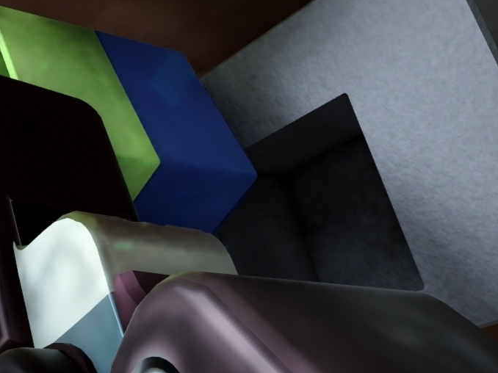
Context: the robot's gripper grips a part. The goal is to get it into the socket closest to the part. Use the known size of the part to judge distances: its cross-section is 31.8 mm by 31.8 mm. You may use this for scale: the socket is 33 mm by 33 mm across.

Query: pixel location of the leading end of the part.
(189, 175)

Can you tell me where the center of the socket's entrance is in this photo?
(300, 222)

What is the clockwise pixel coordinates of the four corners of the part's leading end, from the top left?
(199, 75), (263, 178), (180, 277), (131, 173)

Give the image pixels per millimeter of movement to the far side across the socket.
5.0

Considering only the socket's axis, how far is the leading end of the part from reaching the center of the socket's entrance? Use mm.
6 mm

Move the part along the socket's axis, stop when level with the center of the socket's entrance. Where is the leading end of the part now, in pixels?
(210, 176)

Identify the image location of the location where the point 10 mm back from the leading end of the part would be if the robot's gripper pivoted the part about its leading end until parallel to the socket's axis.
(151, 174)

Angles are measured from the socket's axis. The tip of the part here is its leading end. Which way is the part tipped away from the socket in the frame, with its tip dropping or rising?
dropping

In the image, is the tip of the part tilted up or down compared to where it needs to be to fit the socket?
down

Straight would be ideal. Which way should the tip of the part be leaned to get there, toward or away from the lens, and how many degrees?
Away from the lens, 8°

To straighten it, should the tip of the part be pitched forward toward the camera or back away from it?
The tip should be pitched back away from the camera.

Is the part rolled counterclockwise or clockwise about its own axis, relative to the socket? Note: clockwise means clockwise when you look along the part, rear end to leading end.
Counterclockwise

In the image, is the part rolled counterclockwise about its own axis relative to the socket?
Yes

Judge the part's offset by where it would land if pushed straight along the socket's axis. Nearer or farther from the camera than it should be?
farther

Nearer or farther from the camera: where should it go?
nearer
